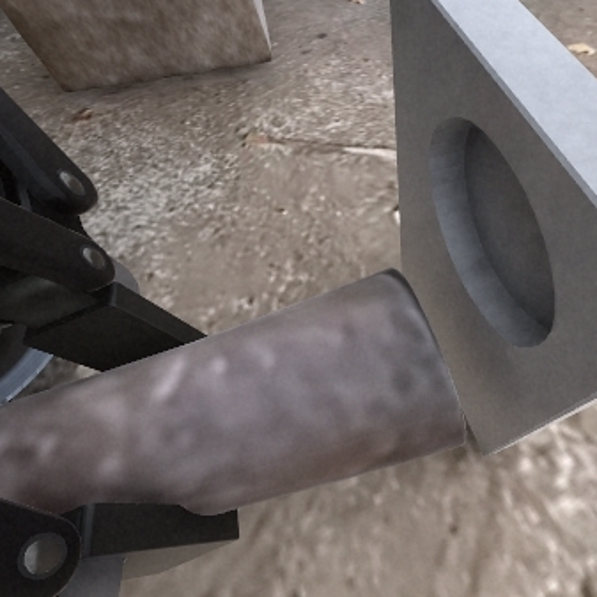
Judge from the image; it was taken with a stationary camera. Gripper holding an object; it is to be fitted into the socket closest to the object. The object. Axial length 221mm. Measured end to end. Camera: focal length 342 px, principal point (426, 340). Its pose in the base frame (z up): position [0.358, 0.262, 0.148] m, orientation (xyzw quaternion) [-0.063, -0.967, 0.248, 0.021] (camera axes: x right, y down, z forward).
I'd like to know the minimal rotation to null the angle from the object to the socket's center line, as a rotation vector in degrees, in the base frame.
[0, -1, 0]

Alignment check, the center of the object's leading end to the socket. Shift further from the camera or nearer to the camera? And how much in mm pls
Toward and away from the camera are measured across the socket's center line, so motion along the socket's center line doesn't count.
24.0 mm nearer

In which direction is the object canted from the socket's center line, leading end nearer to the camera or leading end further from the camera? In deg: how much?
1° nearer

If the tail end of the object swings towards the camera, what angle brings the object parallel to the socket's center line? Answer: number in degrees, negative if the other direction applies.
1

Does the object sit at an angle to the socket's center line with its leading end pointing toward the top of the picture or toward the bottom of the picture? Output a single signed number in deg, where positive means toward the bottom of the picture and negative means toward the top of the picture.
0

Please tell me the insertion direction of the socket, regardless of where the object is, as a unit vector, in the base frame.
[-0.97, -0.25, 0.00]

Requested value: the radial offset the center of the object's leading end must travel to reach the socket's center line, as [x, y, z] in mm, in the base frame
[1.9, -7.1, 32.9]

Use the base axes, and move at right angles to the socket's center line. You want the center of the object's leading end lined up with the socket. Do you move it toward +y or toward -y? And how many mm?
7.1 mm -y
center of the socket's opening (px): (477, 235)
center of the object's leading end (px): (426, 350)
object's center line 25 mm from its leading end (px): (343, 380)
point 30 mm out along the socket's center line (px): (349, 274)
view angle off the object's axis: 81°
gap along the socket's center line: 15.4 mm
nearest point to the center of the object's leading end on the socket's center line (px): (414, 254)
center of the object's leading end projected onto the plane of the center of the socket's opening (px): (473, 333)
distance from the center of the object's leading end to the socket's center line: 33.7 mm
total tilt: 1°
